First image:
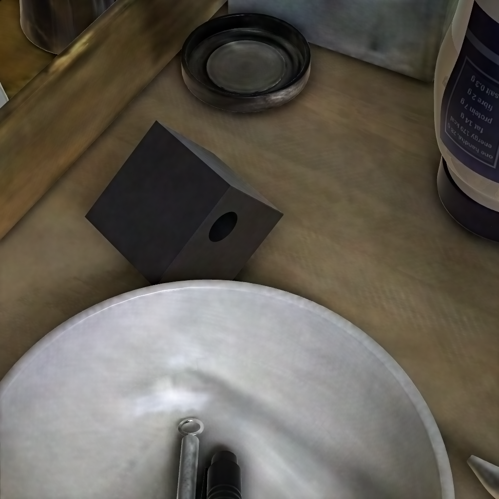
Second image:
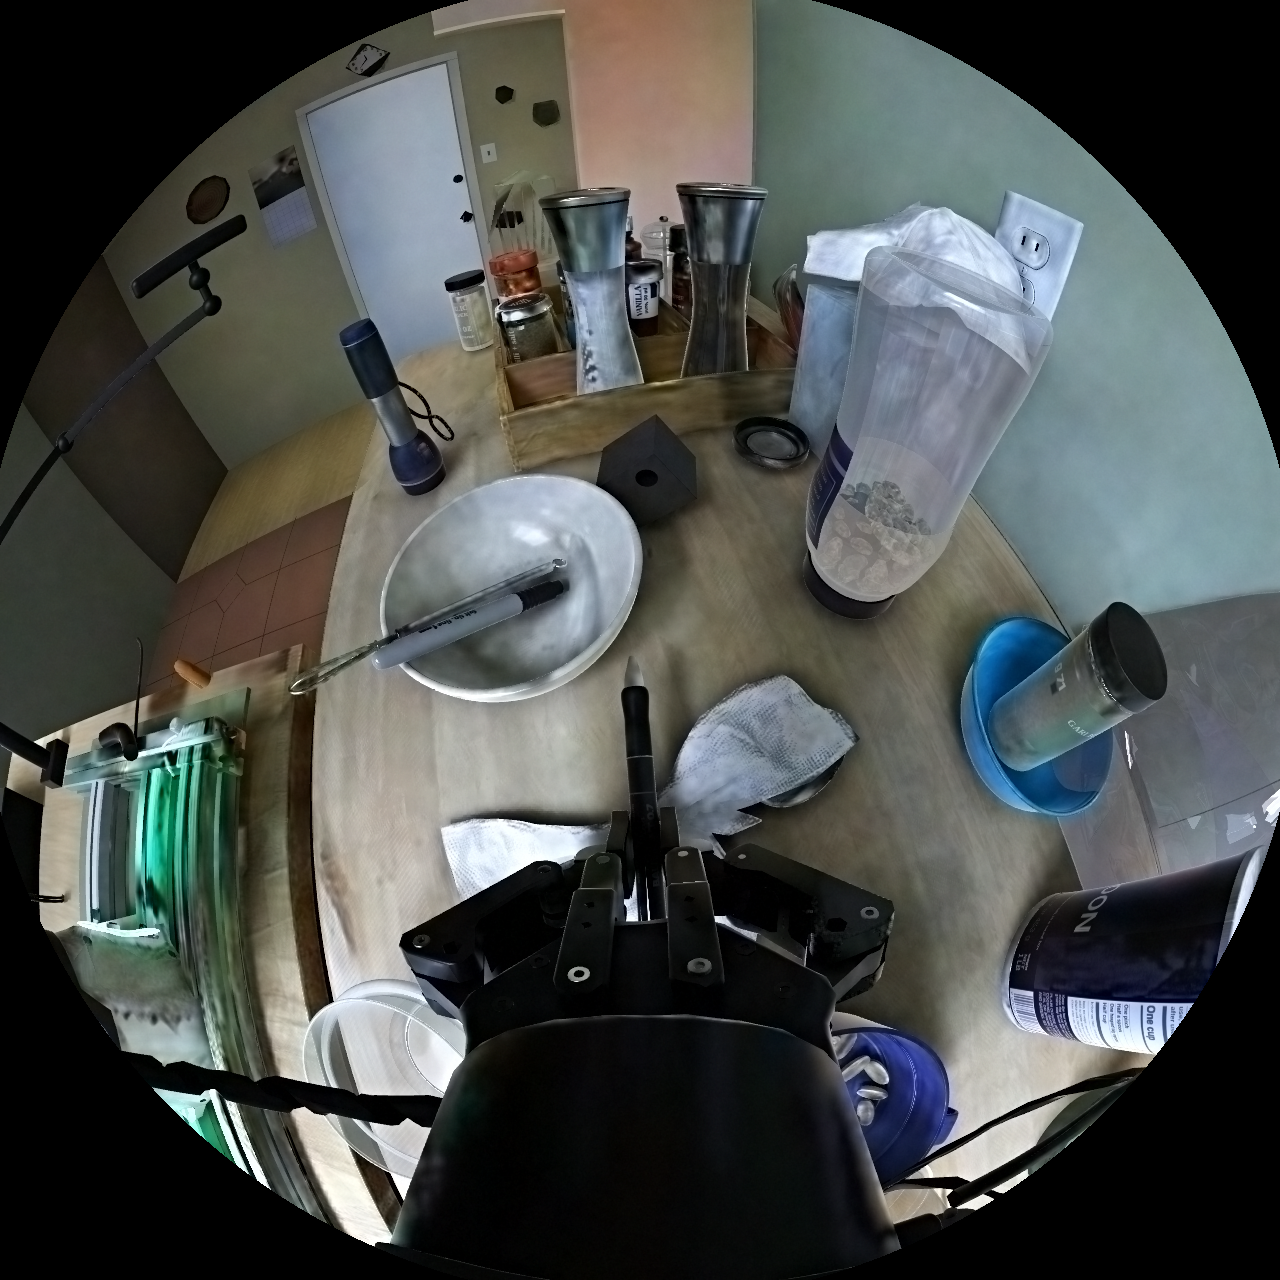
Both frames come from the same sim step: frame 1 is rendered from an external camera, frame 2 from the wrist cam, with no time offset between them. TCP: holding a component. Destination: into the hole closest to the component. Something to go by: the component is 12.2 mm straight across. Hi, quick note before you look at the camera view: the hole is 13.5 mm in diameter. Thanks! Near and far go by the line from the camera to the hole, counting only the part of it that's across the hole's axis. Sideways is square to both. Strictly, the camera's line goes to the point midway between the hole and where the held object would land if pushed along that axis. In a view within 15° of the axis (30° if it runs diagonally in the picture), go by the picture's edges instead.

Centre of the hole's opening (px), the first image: (223, 226)
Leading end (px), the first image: (469, 458)
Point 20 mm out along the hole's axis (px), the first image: (259, 260)
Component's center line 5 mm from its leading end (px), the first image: (482, 469)
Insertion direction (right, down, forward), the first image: [-0.65, -0.60, 0.47]
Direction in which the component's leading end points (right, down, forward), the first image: [-0.74, -0.61, 0.29]
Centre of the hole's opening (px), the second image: (646, 478)
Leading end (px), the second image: (631, 656)
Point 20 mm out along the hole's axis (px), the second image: (644, 500)
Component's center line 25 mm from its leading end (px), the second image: (636, 711)
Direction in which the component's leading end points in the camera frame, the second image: [-0.08, -0.93, 0.37]
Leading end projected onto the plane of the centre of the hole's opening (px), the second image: (646, 481)
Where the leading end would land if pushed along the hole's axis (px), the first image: (222, 231)
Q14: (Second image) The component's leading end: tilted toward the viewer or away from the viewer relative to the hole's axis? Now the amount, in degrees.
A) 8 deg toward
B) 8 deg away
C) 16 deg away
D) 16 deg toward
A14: A
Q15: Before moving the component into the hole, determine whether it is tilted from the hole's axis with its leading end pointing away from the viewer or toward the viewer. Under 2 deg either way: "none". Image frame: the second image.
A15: Toward
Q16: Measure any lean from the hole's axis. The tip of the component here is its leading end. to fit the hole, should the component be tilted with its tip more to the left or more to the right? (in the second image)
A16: right
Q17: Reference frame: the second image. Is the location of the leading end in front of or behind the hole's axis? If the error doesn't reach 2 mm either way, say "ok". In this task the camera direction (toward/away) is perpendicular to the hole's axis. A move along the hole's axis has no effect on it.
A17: Behind
